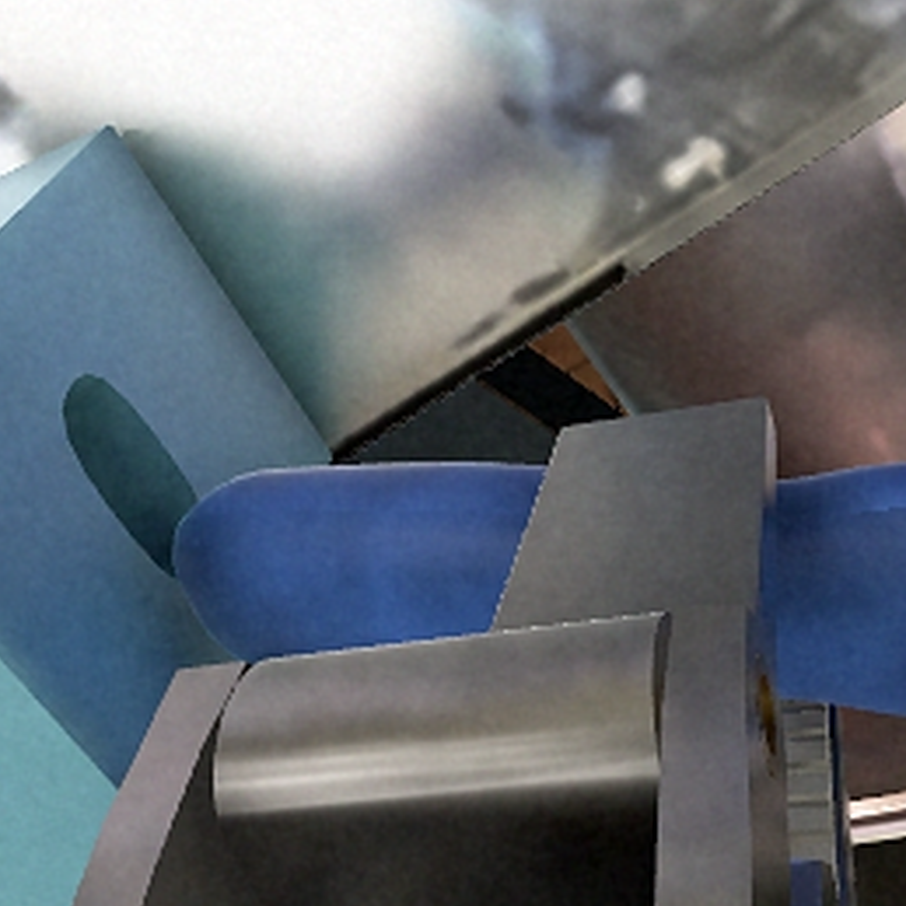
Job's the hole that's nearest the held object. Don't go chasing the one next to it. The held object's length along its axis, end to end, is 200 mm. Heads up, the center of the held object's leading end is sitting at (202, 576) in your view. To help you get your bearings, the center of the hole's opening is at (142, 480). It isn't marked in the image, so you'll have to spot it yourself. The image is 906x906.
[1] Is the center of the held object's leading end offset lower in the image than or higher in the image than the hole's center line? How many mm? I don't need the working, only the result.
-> Lower, 15.7 mm

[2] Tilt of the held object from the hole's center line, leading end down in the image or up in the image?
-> Up

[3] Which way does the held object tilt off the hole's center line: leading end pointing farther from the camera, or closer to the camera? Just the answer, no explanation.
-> Farther

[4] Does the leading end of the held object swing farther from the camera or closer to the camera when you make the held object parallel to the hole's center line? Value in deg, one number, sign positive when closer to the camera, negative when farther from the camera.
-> +20

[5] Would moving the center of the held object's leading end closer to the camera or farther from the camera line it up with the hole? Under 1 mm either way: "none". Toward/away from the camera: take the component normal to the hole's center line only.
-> Farther

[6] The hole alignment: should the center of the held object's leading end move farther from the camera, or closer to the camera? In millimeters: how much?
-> Farther, 3.3 mm
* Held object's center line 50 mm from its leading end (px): (521, 583)
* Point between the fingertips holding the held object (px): (704, 583)
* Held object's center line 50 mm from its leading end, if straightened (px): (528, 426)
